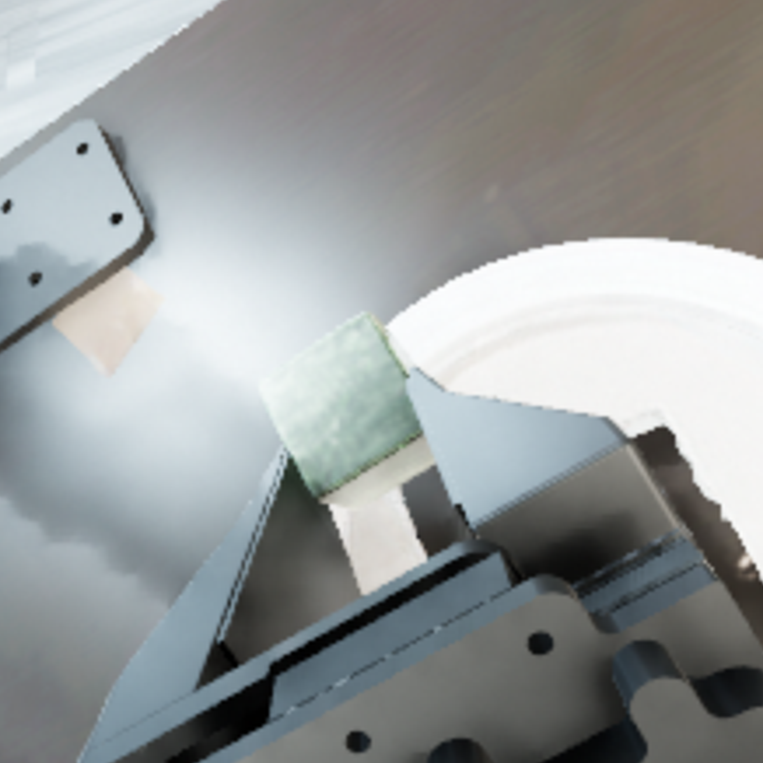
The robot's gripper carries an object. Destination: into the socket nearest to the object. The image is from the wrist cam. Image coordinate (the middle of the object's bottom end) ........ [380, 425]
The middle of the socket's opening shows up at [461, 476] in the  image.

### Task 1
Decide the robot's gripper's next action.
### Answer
Turn the object 6 degrees clockwise, as seen from its tail end. Shift the object 10.3 mm to the right and 6.6 mm toward the bottom of the picture. Then push it straight in.

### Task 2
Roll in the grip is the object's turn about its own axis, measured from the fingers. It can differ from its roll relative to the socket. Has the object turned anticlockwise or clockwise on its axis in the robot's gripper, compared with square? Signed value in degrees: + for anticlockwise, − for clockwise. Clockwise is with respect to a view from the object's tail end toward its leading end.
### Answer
2

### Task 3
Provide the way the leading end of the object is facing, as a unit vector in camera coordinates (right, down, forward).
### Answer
[0.32, 0.29, 0.90]

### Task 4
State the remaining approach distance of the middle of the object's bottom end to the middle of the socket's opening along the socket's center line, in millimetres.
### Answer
Can't tell exactly when looking along the axis: probably 37 to 61 mm. A side view would settle it.

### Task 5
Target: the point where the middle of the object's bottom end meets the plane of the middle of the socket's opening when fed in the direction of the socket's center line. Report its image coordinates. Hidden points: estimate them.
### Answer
[424, 454]

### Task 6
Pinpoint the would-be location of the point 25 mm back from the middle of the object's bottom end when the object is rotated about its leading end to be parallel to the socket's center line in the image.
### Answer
[344, 402]
